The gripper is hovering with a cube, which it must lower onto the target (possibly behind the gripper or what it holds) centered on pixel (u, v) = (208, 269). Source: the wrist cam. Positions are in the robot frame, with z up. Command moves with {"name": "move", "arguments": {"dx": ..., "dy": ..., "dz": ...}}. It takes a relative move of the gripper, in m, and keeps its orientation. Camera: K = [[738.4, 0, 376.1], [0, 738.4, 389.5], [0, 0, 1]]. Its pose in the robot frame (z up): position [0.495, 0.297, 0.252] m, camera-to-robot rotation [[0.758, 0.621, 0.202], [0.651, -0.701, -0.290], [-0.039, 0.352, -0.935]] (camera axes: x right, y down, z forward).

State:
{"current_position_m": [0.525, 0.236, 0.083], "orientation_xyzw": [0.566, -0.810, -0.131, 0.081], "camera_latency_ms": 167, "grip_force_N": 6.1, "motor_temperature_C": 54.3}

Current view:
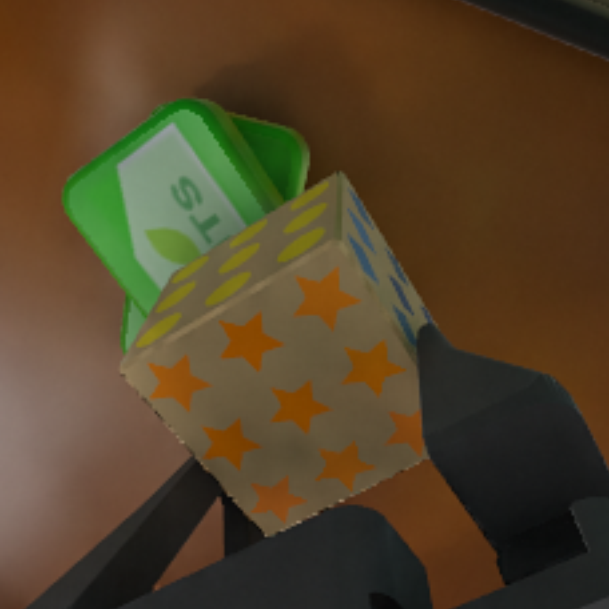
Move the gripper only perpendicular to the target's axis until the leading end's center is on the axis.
{"name": "move", "arguments": {"dx": -0.028, "dy": -0.014, "dz": 0.000}}
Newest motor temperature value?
54.3 C
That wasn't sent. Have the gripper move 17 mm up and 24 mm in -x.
{"name": "move", "arguments": {"dx": -0.024, "dy": 0.000, "dz": 0.017}}
